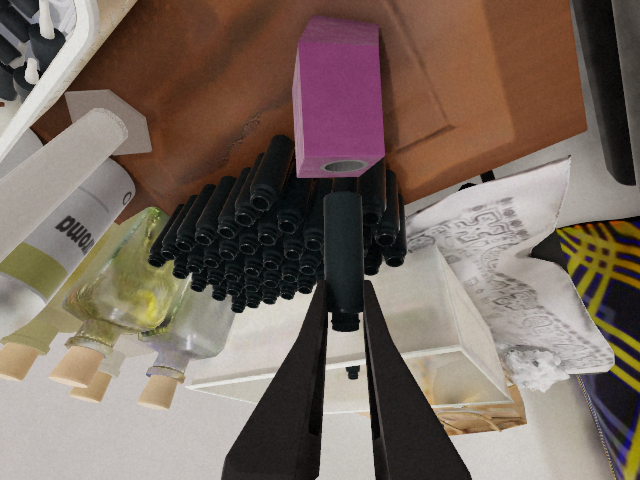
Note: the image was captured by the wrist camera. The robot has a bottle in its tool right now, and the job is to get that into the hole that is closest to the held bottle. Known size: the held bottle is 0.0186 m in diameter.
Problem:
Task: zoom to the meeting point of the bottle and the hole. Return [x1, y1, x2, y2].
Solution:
[240, 140, 460, 360]
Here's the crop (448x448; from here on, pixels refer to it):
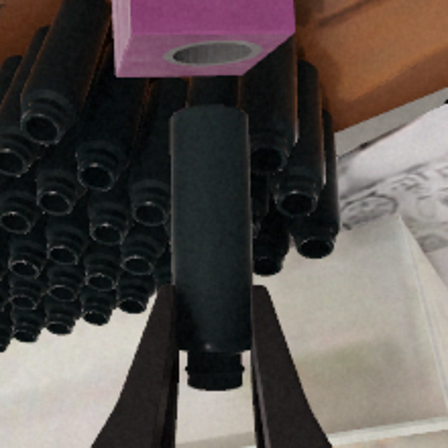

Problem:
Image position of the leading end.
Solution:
(209, 115)

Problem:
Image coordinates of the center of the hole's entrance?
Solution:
(212, 54)

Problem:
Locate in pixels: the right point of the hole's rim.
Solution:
(252, 51)

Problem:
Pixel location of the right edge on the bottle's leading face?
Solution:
(248, 113)

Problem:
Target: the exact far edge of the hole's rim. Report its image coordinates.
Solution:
(212, 63)

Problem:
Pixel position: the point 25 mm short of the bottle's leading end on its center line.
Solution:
(211, 217)

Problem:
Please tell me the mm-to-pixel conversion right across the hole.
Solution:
4.1

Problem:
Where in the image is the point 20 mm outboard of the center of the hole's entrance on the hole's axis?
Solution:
(216, 135)

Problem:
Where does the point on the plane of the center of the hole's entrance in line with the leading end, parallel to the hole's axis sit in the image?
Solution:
(205, 52)

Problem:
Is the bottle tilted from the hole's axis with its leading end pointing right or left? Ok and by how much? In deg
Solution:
right, 2°

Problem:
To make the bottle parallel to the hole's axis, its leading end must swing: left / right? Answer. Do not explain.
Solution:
left

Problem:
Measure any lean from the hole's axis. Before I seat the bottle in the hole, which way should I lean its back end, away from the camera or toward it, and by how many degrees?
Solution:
Away from the camera, by 8 degrees.

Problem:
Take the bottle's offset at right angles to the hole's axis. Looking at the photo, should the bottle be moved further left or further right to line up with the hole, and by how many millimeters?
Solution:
Further right, 2 mm

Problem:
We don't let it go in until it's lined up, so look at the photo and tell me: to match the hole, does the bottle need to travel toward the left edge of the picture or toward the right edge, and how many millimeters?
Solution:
Toward the right edge, 2 mm
